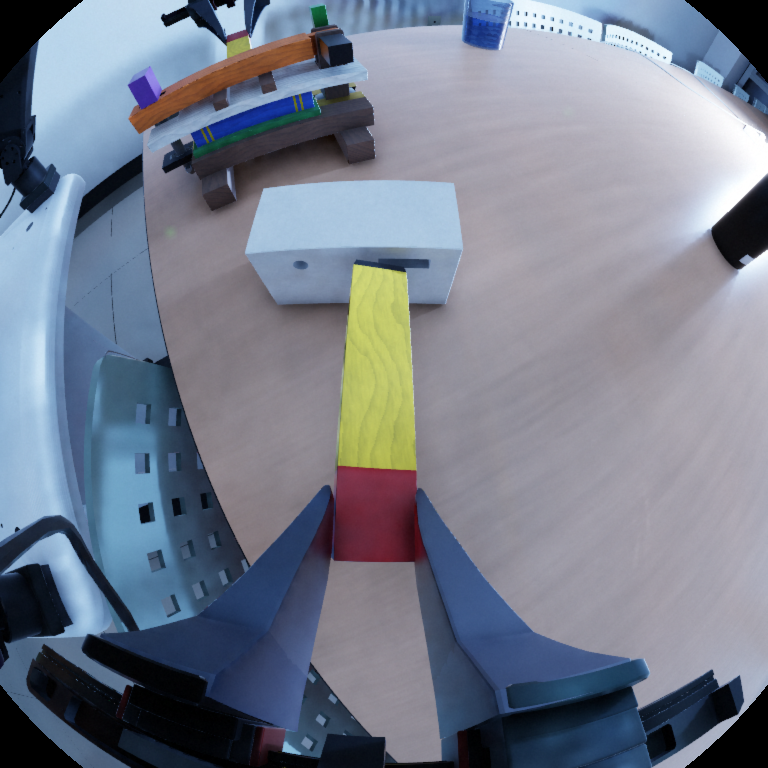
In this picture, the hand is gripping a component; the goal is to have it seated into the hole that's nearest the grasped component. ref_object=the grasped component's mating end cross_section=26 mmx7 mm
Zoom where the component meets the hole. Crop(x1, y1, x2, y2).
crop(300, 190, 550, 440)
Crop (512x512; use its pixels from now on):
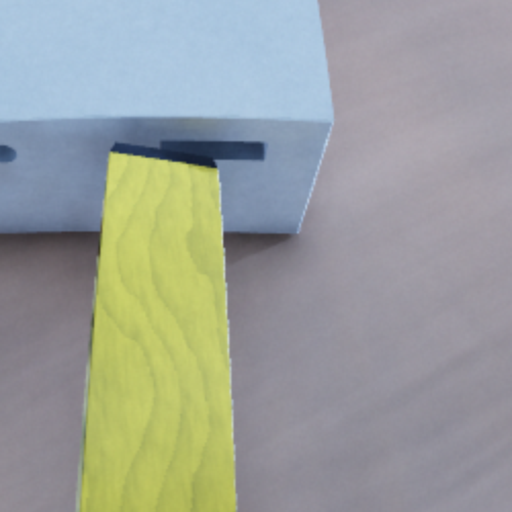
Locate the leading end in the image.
[163, 150]
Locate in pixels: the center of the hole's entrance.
[213, 150]
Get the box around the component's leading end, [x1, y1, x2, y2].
[113, 140, 214, 161]
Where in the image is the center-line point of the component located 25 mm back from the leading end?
[161, 228]
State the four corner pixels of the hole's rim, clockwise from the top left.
[158, 140], [268, 142], [264, 160], [159, 158]
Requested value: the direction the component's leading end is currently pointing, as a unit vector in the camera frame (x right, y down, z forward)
[0.02, -0.89, 0.45]
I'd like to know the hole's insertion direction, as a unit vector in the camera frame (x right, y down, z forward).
[0.02, -0.97, 0.25]
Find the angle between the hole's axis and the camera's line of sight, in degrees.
55
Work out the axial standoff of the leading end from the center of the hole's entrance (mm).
7.6
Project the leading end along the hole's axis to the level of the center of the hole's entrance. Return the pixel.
[164, 125]
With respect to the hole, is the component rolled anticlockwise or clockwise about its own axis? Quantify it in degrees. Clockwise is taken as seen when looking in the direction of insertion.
12° clockwise
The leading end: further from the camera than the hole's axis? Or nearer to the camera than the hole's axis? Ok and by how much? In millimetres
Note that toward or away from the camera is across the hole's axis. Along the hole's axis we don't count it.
10.6 mm nearer
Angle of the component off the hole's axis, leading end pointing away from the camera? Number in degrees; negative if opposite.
13
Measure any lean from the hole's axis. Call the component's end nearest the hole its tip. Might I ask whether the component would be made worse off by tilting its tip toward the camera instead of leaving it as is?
No
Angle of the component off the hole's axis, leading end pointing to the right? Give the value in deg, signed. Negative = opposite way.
0
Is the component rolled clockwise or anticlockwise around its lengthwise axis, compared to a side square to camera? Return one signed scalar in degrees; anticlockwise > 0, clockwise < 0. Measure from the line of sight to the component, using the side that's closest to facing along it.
-10
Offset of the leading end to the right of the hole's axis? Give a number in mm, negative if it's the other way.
-12.2
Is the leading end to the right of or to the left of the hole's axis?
Left
